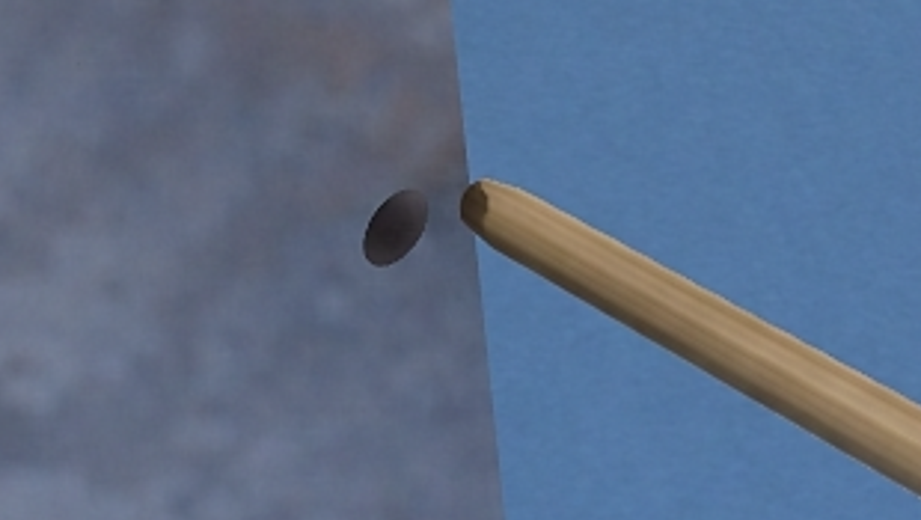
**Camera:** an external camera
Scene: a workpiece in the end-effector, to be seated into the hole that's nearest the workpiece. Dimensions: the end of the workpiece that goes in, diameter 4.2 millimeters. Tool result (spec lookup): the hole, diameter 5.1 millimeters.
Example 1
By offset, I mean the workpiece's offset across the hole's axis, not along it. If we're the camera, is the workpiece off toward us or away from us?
away from us

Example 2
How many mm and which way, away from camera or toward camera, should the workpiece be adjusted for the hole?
3 mm toward the camera.

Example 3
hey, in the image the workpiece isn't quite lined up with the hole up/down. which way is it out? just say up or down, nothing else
up

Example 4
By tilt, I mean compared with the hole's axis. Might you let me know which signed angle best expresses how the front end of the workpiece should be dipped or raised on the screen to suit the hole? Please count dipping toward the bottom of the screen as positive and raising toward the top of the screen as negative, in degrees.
-5°

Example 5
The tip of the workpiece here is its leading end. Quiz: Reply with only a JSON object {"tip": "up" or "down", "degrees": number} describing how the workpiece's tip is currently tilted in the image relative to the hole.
{"tip": "down", "degrees": 5}
